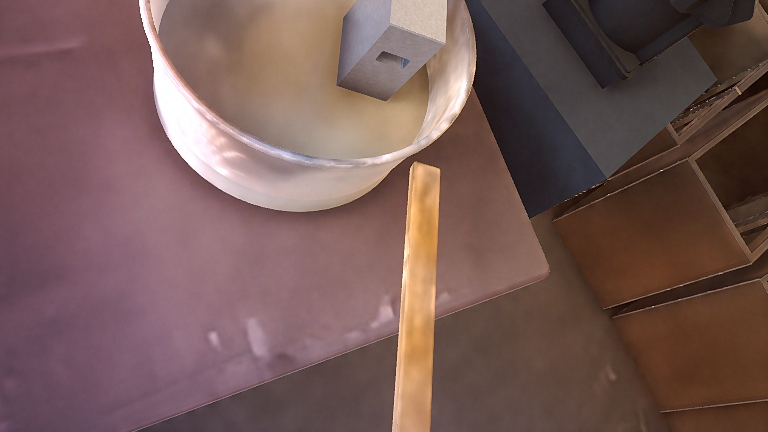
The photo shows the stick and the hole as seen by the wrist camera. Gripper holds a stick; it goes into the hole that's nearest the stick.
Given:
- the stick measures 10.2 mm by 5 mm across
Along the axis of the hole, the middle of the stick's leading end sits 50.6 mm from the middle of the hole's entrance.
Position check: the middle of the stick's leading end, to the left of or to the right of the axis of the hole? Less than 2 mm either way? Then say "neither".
right
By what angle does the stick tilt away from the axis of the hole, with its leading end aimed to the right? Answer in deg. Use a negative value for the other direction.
+0.6
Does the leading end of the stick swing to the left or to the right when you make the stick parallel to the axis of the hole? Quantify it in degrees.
left, 0.6°
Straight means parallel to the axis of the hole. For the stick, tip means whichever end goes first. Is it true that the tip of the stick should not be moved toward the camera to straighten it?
No
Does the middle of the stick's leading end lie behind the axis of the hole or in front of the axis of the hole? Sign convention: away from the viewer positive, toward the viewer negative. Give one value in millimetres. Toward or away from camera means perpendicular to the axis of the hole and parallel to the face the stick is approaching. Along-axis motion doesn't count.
-10
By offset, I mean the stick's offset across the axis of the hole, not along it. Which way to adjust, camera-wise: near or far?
Far.
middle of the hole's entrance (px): [392, 60]
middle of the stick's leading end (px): [425, 168]
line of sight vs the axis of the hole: 55.9°
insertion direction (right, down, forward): [0.06, -0.92, 0.39]
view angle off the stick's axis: 50.4°
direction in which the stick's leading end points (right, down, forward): [0.07, -0.81, 0.59]
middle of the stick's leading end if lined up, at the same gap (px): [384, 177]
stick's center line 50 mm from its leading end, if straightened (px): [418, 305]
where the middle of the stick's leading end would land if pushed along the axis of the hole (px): [431, 47]
